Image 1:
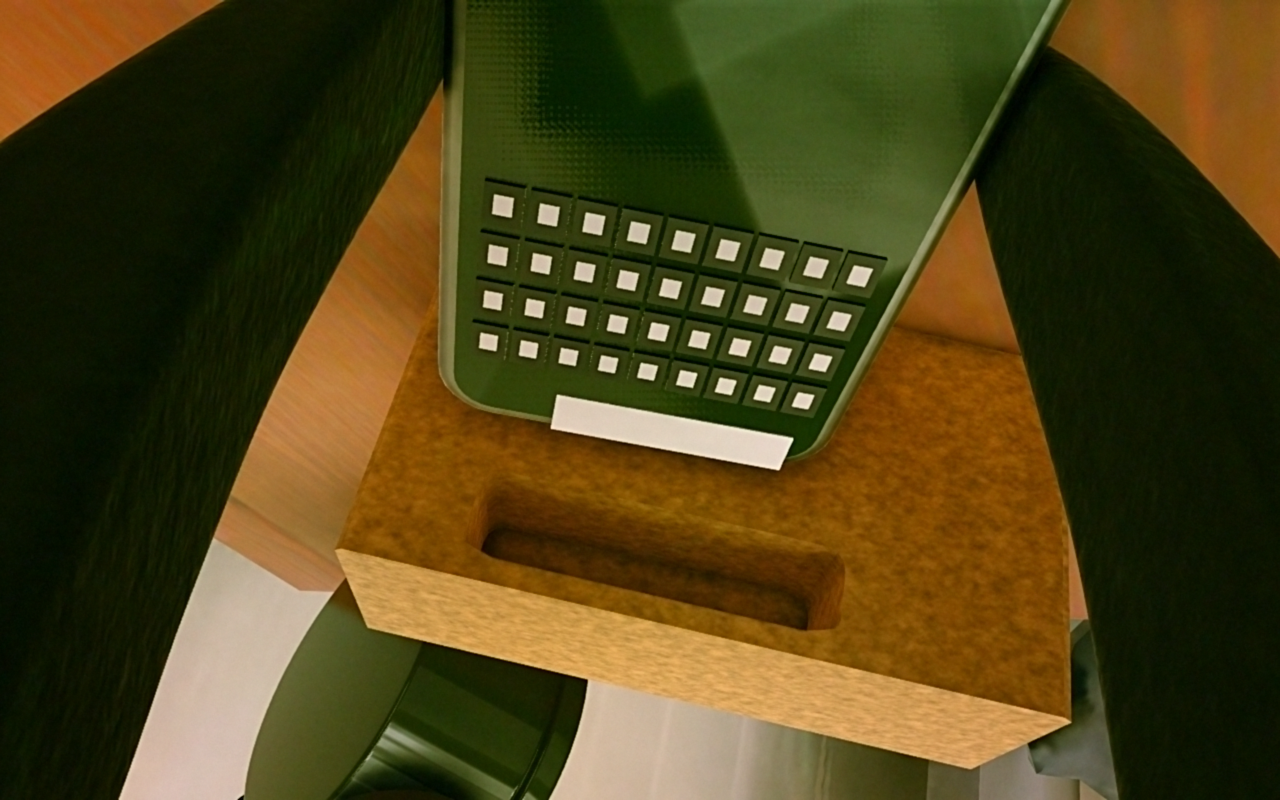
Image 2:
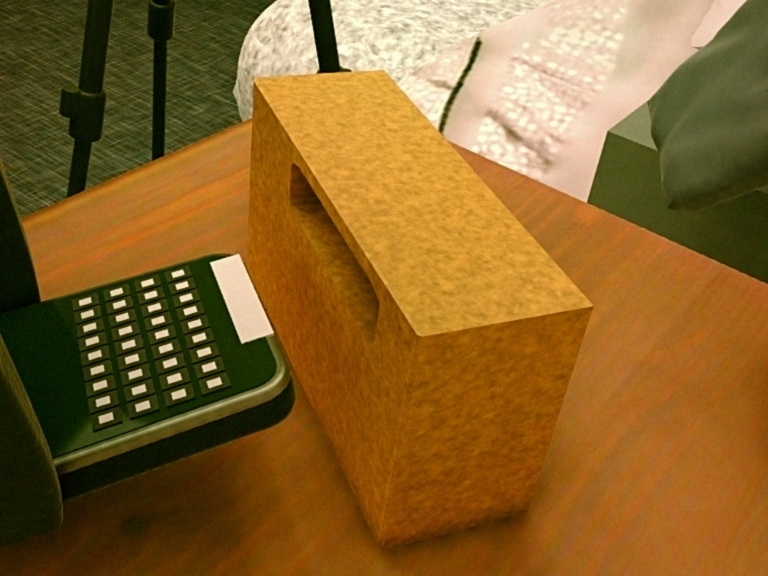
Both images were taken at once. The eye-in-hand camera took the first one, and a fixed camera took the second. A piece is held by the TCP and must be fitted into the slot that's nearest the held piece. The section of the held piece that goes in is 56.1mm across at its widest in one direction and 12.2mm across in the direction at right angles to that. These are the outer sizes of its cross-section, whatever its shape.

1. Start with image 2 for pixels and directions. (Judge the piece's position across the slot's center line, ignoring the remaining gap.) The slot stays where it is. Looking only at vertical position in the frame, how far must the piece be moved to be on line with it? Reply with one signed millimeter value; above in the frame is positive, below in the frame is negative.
+15 mm
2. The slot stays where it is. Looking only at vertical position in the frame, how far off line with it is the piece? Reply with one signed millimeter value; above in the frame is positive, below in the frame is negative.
-15 mm
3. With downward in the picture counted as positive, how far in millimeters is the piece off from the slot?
+15 mm
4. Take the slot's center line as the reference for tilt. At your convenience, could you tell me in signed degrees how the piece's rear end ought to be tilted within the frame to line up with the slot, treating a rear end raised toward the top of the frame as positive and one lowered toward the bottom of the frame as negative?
+10°
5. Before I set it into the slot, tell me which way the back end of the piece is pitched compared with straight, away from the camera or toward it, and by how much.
Away from the camera by 9°
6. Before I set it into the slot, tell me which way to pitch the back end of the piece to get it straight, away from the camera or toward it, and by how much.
Toward the camera by 9°
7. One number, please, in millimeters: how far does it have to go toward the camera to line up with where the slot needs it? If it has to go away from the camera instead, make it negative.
+2 mm
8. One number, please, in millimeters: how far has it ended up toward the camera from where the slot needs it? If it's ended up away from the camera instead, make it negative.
-2 mm
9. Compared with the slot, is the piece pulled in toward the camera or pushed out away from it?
Pushed out
